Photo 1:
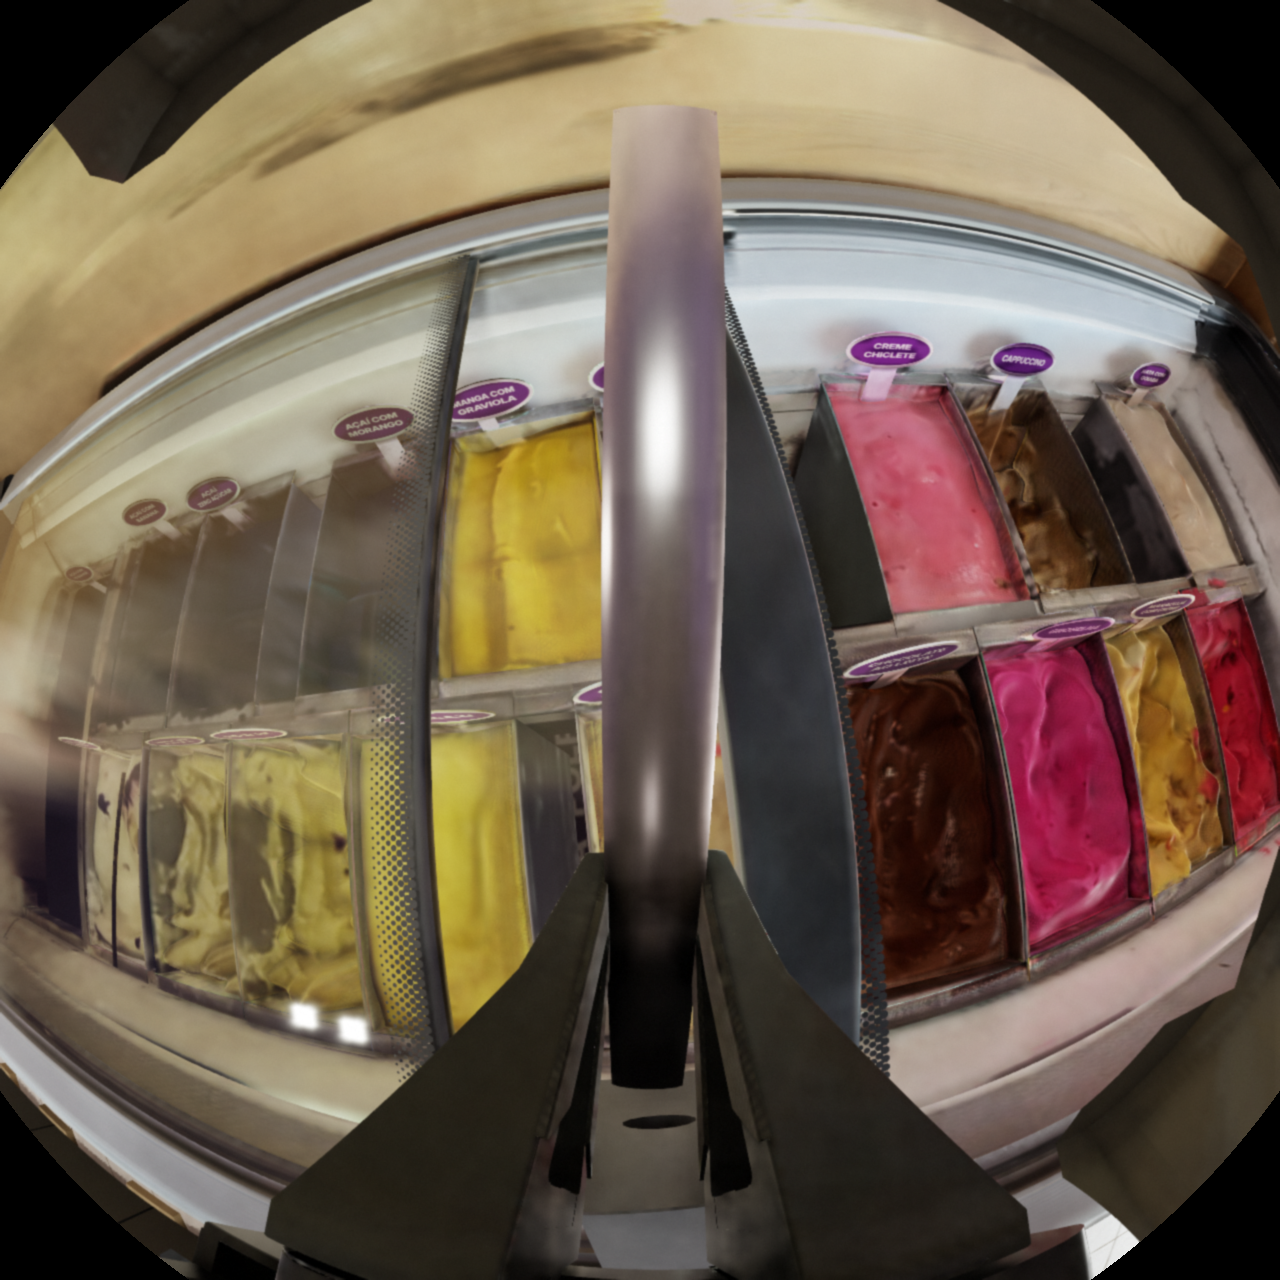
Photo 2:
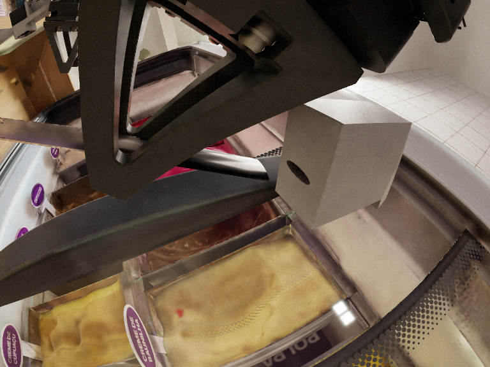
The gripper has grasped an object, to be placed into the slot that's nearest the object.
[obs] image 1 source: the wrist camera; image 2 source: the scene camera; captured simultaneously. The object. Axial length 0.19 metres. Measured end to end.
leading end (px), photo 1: [647, 1084]
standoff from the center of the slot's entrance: 20.1 mm
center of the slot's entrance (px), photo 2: [297, 171]
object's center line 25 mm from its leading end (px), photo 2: [202, 158]
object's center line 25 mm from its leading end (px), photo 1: [649, 1025]
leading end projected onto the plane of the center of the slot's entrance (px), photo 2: [300, 162]
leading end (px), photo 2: [261, 169]
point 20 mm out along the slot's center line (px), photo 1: [648, 1070]
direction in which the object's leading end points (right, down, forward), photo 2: [0.89, 0.14, 0.43]
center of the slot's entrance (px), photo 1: [659, 1122]

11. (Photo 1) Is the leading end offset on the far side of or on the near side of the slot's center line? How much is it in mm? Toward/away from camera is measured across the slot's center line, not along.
near side, 5.4 mm
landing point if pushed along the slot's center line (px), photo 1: [658, 1136]

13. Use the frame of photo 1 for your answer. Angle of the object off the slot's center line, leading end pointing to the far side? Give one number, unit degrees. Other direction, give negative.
+18

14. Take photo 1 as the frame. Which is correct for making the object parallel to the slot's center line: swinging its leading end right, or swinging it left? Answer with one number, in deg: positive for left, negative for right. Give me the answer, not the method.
-7

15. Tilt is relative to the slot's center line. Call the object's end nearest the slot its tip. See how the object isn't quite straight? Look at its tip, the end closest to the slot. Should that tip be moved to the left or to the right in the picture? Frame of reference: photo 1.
Right

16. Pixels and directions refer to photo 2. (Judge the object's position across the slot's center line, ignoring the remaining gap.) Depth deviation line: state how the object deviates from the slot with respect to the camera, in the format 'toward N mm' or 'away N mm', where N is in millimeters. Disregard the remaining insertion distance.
toward 3.5 mm
